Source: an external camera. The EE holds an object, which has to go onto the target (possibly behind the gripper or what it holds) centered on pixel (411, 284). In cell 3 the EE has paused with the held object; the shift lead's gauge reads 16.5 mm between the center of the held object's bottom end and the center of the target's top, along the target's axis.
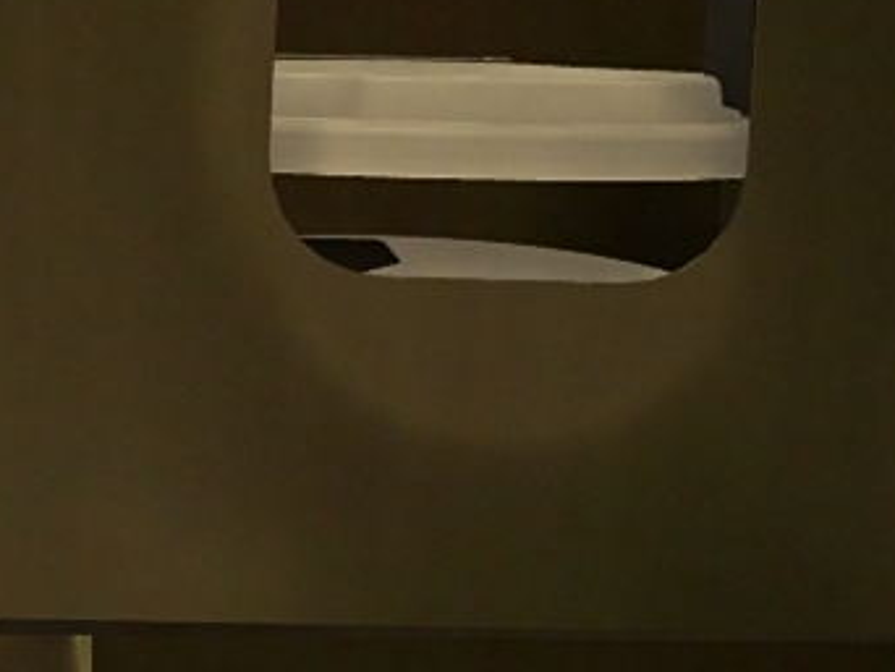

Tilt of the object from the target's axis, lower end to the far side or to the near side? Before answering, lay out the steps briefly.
If it were straight, the object would be seen about 81° from end-on
It's seen about 88° from end-on
Its back end leans 88 - 81 = 7° to the far side, so its lower end points to the near side
Answer: Near side

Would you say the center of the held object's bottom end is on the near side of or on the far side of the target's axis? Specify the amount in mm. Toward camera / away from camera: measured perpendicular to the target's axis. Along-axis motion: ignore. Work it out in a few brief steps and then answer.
Lower end at [419, 162], target at [411, 284]
Gap along the axis ≈ 16.5 mm
Pushed straight on, it lands at [413, 289]
Its miss has a component of 4.6 px to the near side
Scale that way ≈ 1.38 px/mm
Offset = 4.6 / 1.38 = 3.3 mm
Answer: 3.3 mm to the near side

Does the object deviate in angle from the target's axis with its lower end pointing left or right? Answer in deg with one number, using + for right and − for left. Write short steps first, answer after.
Lower end at [419, 162]
10 mm back along its center line: [422, 84]
If it were straight, that would be at [423, 85]
The difference has a component of 1.9 px left
At about 7.87 px/mm, that's 1.9 / 7.87 = 0.2 mm
Its back end leans asin(0.2 / 10) = 1° that way, so its lower end points right
Answer: +1

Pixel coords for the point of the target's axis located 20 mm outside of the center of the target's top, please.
[419, 131]
